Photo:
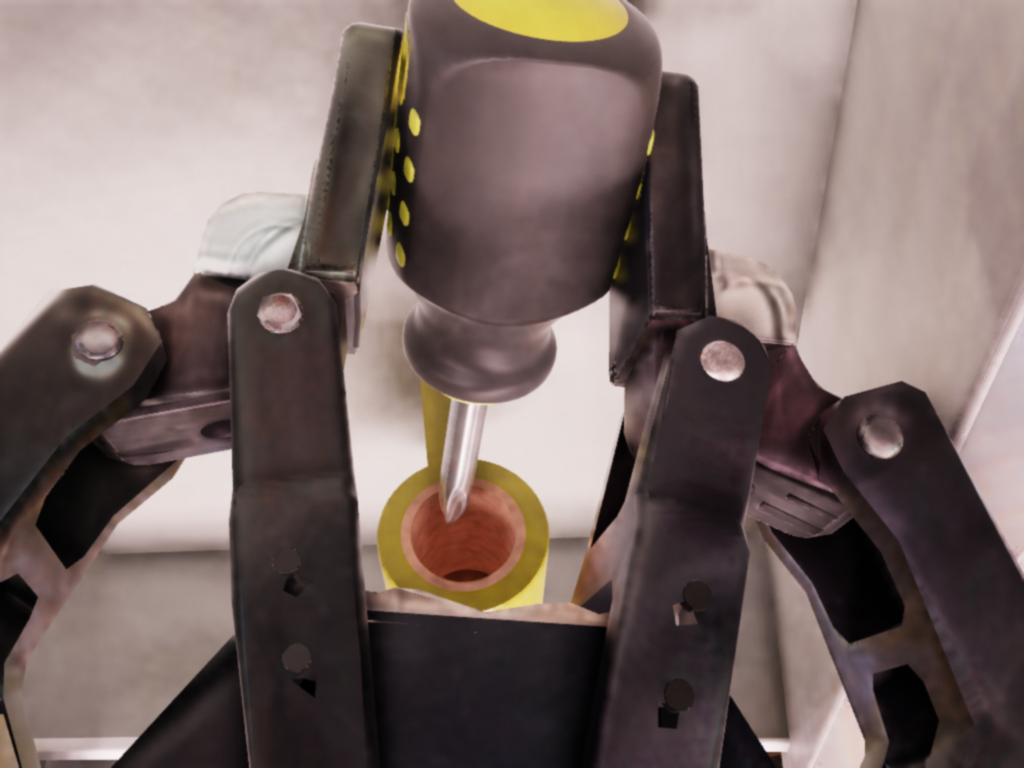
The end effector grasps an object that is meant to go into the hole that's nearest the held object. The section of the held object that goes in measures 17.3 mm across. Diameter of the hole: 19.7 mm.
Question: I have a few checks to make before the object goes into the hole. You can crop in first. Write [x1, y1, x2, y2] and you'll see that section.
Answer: [180, 260, 620, 700]
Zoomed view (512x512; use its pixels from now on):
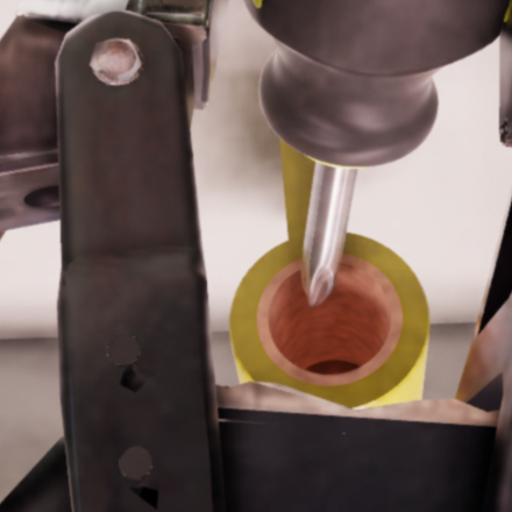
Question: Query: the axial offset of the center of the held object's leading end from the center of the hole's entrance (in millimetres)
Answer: 0 mm
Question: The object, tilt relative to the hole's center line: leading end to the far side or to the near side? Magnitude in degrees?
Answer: near side, 12°
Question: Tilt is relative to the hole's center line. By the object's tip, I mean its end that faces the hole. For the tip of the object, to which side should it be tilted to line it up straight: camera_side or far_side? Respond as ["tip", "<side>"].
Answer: ["tip", "far_side"]
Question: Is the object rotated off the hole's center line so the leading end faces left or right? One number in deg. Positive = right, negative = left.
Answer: -9
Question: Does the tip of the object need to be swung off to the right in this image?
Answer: Yes.
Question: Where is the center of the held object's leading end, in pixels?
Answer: (313, 303)
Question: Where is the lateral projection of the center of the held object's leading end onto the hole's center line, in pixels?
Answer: (329, 315)
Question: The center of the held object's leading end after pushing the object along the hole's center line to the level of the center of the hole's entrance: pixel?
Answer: (313, 305)
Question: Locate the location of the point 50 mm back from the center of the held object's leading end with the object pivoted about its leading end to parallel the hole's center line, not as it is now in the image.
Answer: (300, 124)
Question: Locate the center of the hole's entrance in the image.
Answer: (329, 316)
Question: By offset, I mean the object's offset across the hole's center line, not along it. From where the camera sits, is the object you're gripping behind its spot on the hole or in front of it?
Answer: Behind
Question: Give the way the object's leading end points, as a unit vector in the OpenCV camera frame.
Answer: [-0.15, 0.72, 0.67]
